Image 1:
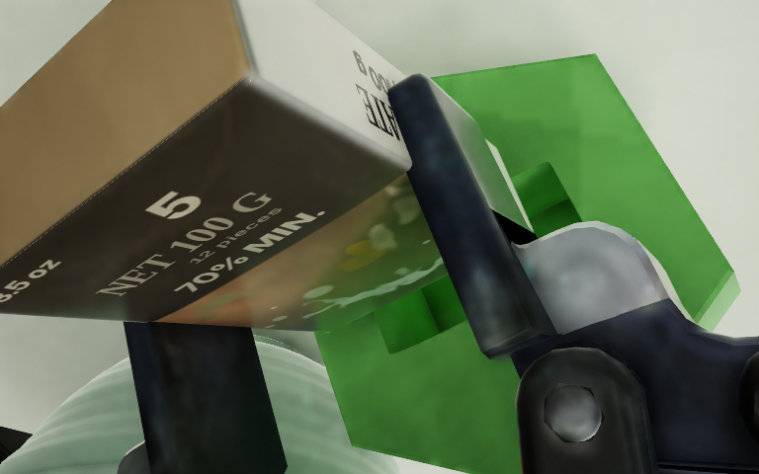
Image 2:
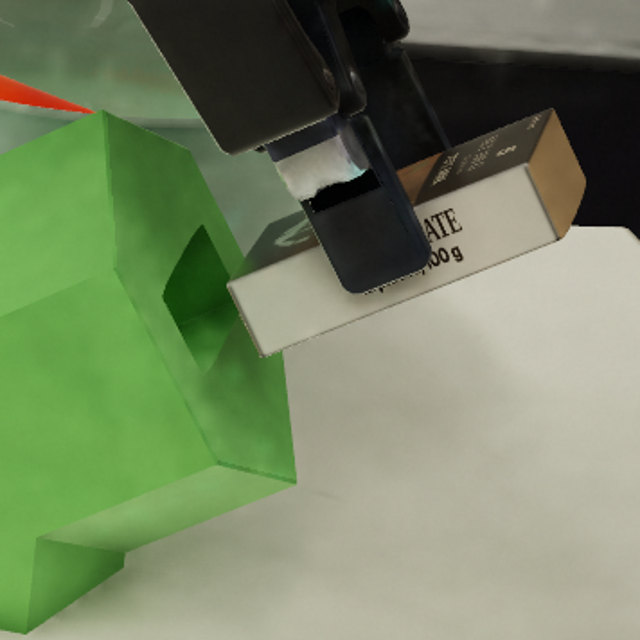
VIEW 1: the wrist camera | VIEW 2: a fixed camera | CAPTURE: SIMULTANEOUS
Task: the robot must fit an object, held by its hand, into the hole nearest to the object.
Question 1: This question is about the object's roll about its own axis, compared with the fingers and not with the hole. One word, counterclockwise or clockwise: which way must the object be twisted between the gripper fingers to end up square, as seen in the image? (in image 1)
counterclockwise
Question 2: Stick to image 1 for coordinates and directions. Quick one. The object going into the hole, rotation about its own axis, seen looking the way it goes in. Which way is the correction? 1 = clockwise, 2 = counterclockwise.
2
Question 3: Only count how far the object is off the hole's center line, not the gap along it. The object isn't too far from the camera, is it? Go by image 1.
Yes, it is.
